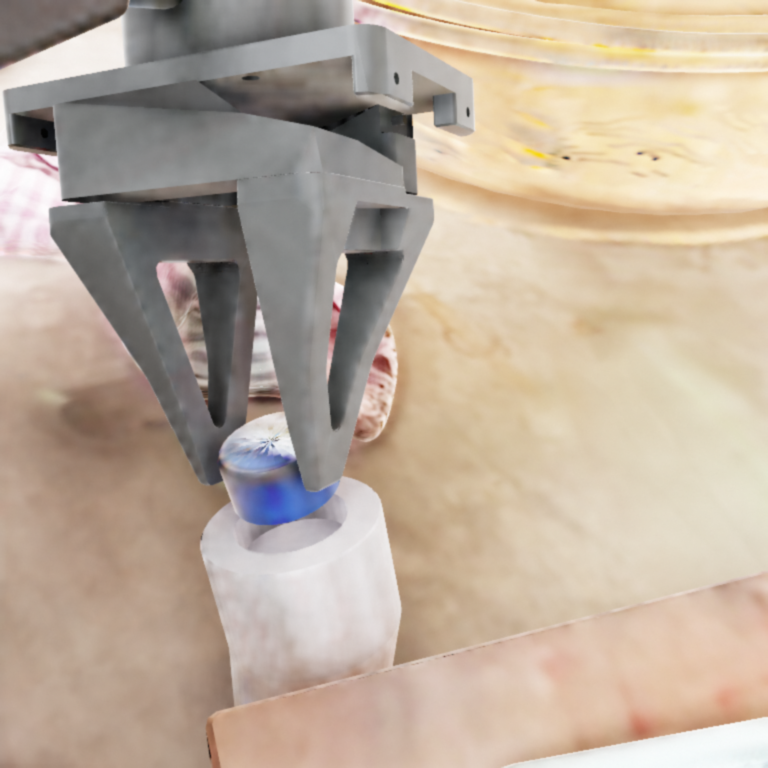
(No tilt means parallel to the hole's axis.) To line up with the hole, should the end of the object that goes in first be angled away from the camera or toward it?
toward

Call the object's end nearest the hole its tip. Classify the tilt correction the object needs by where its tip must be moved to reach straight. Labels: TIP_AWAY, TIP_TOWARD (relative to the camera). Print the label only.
TIP_TOWARD

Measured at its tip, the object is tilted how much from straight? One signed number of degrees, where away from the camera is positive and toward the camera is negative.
+6°

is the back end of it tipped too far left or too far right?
left

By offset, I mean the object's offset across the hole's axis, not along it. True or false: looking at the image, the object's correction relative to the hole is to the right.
False

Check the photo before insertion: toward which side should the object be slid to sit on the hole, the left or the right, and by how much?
The left, 1 mm

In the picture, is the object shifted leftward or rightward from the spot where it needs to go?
It's shifted rightward.

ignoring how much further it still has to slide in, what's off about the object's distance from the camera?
it's too far

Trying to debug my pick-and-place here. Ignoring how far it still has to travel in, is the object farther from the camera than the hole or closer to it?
Farther

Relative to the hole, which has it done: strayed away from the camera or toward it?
away
